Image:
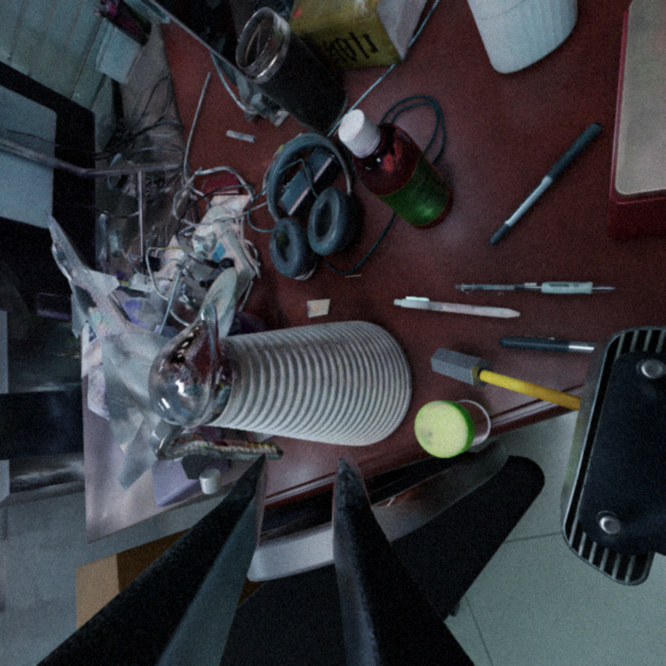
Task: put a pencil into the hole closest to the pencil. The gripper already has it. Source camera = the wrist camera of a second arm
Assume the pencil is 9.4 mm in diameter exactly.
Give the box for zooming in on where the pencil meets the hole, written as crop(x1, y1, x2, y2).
crop(430, 310, 530, 410)
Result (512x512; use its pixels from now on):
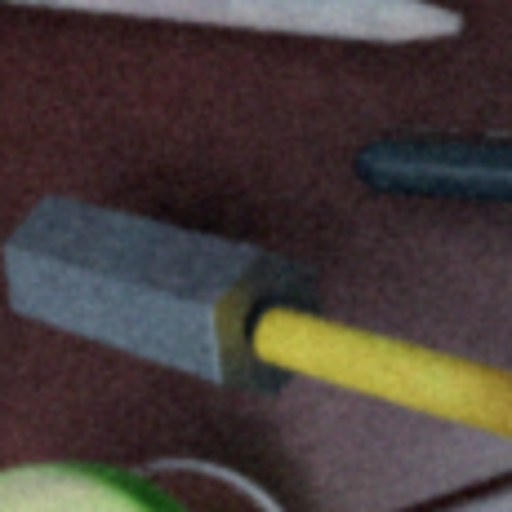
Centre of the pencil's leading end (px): (275, 335)
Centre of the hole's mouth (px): (268, 323)
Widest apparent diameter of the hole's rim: 65 px
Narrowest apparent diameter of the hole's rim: 47 px
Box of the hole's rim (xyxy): [243, 291, 292, 355]
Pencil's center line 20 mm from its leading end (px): (380, 366)
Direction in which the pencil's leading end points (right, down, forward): [-0.42, -0.13, 0.90]
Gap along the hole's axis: 2.0 mm
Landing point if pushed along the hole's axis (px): (266, 332)
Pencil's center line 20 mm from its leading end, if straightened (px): (378, 366)
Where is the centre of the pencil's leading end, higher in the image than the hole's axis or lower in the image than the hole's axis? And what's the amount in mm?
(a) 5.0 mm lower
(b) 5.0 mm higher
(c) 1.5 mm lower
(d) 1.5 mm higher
c
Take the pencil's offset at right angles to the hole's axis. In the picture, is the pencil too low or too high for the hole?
It's too low in the picture.
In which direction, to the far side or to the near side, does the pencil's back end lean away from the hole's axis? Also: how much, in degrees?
1 degree to the far side
